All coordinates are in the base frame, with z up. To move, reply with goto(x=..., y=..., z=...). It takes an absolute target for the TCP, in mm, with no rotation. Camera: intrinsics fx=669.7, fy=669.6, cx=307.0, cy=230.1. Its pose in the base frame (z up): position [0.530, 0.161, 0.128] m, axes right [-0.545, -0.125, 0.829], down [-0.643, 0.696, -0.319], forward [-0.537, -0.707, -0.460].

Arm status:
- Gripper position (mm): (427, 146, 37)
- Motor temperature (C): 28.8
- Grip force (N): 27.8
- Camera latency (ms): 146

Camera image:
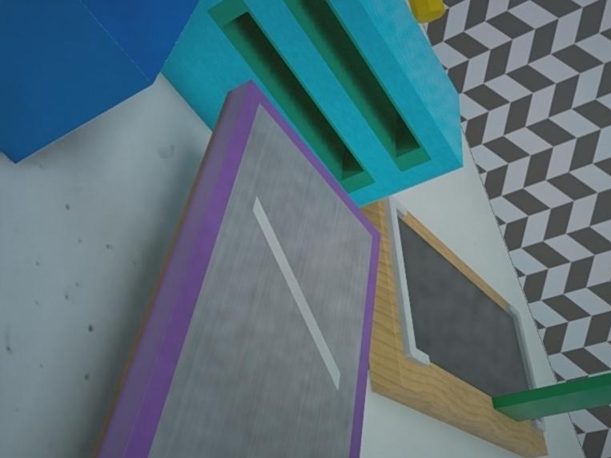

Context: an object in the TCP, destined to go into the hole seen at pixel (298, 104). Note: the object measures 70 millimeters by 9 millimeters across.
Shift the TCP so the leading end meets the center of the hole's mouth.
goto(x=433, y=114, z=31)
